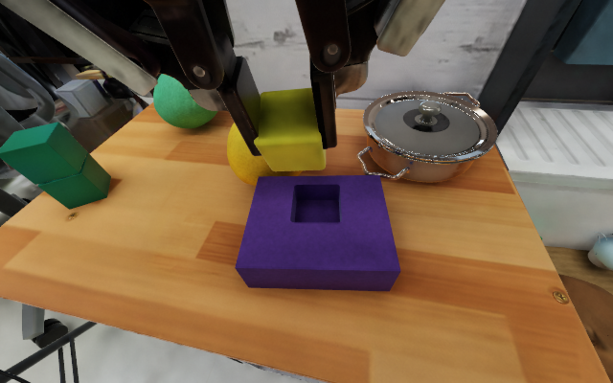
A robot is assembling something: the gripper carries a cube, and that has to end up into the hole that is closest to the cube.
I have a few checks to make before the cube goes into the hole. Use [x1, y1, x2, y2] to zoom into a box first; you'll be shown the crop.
[190, 60, 380, 250]
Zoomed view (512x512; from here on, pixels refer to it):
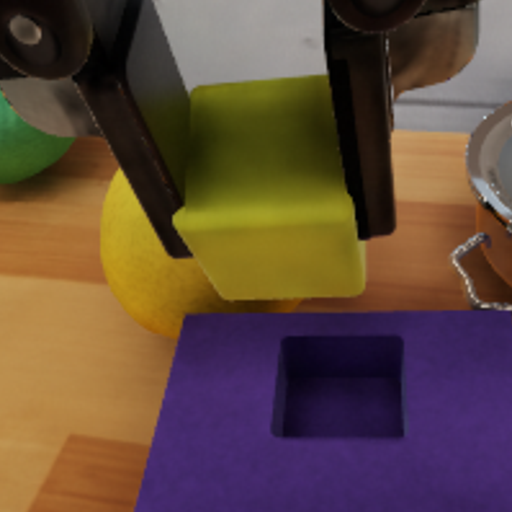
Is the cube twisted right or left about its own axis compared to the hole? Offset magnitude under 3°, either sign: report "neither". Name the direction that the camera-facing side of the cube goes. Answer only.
neither
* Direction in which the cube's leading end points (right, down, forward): [0.16, 0.35, 0.92]
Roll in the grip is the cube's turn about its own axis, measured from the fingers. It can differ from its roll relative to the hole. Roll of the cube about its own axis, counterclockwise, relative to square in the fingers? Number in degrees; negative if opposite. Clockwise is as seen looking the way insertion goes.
-4
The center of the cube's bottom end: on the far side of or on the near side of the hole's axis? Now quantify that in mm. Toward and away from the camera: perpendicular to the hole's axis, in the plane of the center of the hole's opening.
Far side, 11.6 mm
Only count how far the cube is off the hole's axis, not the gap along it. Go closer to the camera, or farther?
Closer.
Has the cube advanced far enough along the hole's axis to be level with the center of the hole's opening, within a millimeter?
No
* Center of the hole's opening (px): (340, 383)
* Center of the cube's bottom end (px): (295, 237)
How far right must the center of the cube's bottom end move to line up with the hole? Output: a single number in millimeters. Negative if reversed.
7.0
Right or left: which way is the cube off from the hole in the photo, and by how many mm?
Left, 7.0 mm
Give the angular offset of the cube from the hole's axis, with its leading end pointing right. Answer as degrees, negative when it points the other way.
6
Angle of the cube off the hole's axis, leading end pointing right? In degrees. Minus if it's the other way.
6
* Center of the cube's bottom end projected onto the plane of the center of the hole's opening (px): (308, 348)
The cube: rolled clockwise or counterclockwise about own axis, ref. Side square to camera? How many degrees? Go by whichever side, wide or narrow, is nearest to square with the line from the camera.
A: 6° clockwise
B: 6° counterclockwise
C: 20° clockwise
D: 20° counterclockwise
C
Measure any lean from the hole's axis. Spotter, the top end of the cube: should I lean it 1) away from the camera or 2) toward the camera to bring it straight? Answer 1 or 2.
1
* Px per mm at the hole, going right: 4.3
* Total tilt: 21°
